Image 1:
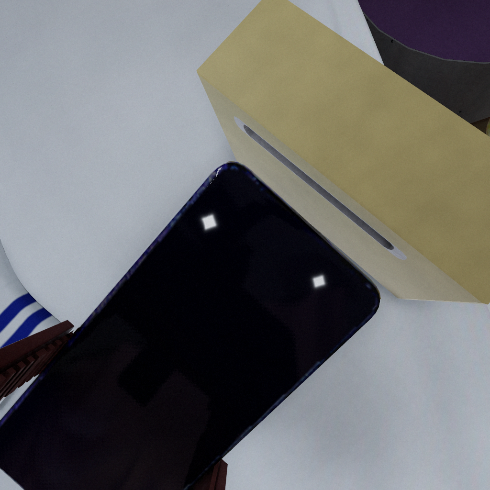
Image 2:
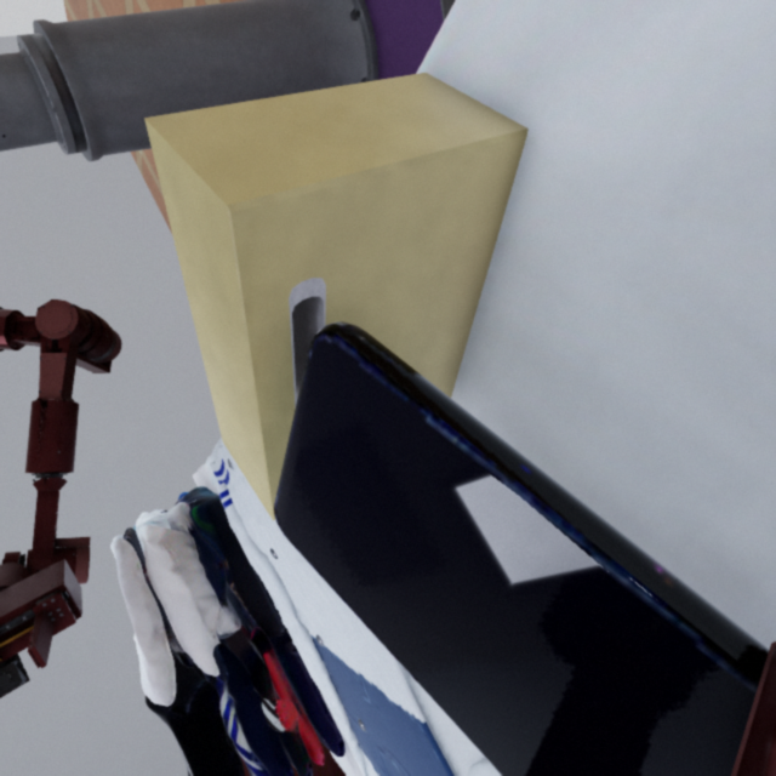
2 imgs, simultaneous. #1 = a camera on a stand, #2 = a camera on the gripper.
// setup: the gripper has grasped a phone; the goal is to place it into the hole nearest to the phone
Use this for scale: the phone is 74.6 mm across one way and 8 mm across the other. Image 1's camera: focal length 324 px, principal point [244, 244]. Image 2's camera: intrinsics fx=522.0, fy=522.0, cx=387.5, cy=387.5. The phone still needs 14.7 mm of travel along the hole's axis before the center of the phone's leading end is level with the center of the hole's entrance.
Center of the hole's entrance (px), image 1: [313, 184]
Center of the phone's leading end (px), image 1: [311, 224]
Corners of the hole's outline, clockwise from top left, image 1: [242, 122], [396, 247], [389, 251], [245, 132]
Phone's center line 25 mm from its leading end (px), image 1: [261, 276]
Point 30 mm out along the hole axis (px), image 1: [261, 241]
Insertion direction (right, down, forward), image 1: [0.68, -0.73, 0.00]
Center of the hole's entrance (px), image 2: [310, 399]
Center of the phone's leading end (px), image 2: [296, 428]
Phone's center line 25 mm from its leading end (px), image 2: [365, 494]
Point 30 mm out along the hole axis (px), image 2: [369, 472]
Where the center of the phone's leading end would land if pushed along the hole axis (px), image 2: [268, 391]
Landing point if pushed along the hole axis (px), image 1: [340, 193]
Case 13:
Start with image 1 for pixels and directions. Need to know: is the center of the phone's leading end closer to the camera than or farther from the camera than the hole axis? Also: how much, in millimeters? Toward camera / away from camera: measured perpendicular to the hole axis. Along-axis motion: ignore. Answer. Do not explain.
14.1 mm closer
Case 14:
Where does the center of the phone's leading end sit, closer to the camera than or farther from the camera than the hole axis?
Closer
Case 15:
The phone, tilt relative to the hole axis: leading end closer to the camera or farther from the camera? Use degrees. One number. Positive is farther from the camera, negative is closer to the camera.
-9
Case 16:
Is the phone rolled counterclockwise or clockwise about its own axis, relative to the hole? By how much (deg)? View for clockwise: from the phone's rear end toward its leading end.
13° clockwise
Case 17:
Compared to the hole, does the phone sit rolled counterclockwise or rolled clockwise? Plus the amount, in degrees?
13° clockwise
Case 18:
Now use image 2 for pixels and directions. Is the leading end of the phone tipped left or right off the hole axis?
Left
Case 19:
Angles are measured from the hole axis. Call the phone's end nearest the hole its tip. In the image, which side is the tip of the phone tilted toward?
Left
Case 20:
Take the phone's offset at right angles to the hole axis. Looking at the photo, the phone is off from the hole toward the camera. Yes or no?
Yes
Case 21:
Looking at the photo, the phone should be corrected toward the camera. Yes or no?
No
